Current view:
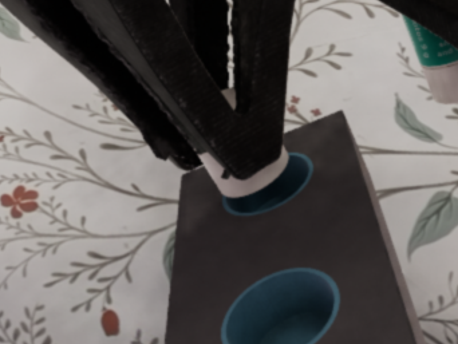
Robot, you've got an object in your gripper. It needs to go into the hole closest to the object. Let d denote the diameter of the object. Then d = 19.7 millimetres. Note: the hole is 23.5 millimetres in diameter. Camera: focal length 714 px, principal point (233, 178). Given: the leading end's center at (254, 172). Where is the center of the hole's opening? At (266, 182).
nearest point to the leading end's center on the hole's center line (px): (259, 168)
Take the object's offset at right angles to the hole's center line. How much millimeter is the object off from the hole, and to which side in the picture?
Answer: 1.7 mm to the left
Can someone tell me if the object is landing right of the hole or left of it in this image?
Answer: It's landing left of it.
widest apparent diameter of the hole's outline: 90 px
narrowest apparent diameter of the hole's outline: 45 px
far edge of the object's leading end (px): (246, 157)
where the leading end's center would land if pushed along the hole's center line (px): (261, 187)
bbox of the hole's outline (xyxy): [226, 155, 308, 212]
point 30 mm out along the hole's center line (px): (217, 87)
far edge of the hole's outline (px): (256, 163)
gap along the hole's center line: 4.8 mm
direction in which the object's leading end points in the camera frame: [0.47, 0.77, 0.44]
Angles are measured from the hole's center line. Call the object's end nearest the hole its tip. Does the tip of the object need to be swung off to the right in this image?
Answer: No.
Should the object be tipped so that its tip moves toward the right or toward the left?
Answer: Its tip should move toward the left.
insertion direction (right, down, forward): [0.42, 0.77, 0.48]
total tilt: 4°
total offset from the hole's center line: 1.8 mm
